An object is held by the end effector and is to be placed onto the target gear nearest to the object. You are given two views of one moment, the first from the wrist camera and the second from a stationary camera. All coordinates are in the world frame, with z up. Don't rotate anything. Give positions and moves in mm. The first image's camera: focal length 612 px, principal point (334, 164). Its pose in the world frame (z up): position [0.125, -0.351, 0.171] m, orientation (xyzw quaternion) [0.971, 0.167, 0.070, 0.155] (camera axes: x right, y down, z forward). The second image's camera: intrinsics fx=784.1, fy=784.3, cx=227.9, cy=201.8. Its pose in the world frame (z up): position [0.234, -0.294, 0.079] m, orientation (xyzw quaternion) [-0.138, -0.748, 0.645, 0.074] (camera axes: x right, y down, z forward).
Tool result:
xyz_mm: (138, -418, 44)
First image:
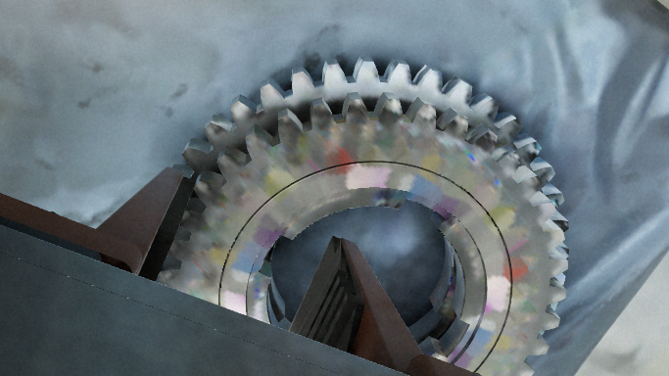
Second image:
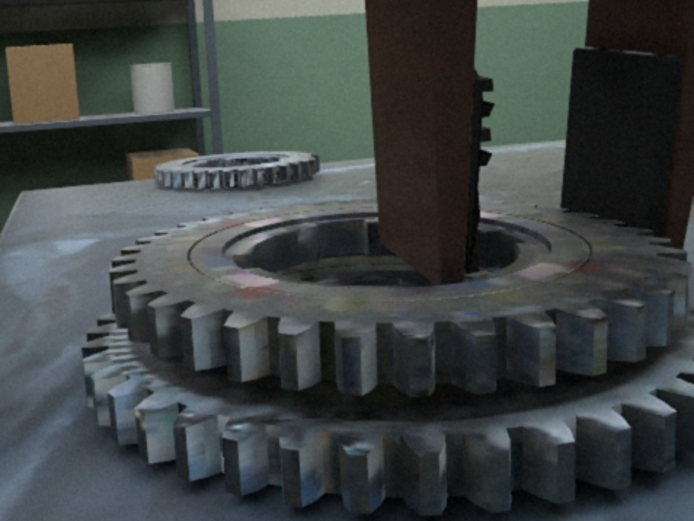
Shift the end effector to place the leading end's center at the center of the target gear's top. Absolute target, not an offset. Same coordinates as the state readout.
(138, -418, 41)
